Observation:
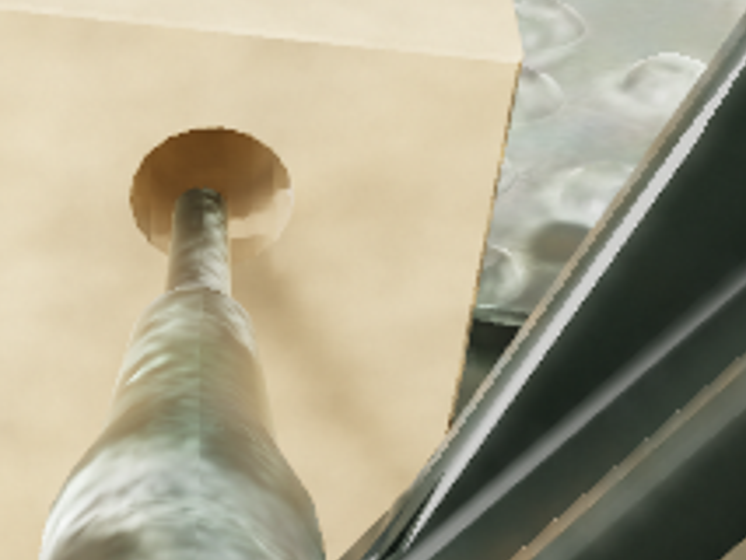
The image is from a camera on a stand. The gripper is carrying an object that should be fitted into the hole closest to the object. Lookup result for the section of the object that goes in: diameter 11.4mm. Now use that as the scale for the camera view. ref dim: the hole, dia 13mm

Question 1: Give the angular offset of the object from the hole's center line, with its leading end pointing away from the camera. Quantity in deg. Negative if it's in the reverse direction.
7
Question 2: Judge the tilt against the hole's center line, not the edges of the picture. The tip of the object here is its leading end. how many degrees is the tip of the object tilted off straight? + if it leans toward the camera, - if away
-7°
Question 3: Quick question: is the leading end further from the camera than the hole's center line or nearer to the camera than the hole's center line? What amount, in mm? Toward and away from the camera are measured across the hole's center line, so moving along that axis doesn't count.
0.8 mm further
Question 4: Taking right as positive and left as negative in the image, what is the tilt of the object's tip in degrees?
2°
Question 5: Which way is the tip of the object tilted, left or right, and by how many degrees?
Right, 2 degrees
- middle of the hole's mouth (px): (211, 197)
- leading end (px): (201, 212)
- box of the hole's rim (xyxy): [131, 126, 292, 267]
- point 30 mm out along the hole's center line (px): (217, 413)
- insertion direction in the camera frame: [0.06, -0.48, 0.88]
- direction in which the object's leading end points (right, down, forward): [0.09, -0.37, 0.92]
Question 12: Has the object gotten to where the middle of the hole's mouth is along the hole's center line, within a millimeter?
yes
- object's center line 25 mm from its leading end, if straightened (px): (204, 390)
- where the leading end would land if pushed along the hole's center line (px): (201, 206)
